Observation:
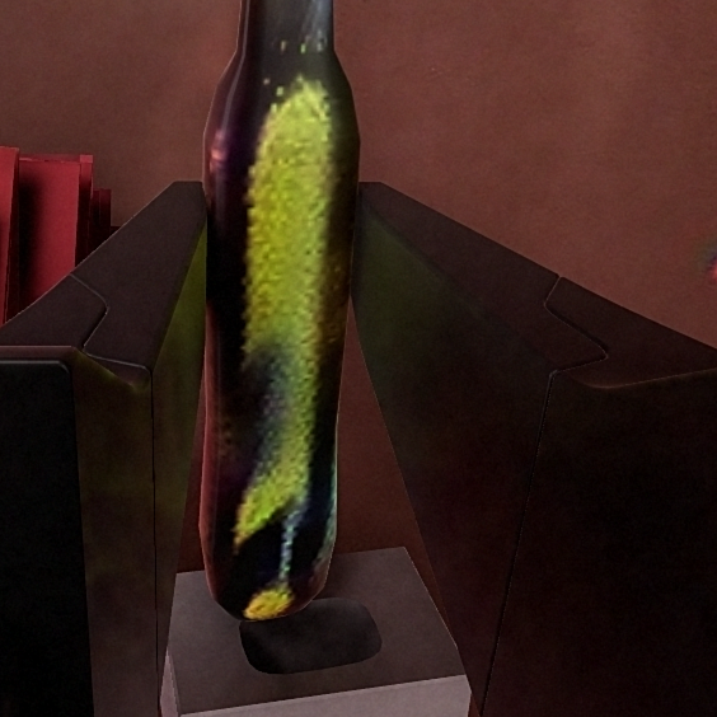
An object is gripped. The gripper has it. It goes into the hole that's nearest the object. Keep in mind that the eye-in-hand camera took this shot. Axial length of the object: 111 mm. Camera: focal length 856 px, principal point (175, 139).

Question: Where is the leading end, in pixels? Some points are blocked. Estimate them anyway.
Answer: (263, 607)

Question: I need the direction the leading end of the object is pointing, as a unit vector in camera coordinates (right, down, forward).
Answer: [0.01, 0.93, 0.36]

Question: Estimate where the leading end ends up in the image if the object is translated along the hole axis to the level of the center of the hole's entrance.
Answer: (263, 626)

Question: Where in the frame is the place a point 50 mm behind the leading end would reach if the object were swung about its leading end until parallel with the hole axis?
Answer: (276, 315)

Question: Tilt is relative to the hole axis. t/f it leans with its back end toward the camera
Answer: true

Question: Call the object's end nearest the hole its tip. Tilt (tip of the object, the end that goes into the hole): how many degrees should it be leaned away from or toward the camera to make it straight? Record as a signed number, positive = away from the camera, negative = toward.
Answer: -3°

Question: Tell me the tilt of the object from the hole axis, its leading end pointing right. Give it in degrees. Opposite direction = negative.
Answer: 0

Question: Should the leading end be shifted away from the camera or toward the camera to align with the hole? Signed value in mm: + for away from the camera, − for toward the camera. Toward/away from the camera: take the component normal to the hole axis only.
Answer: -0.2
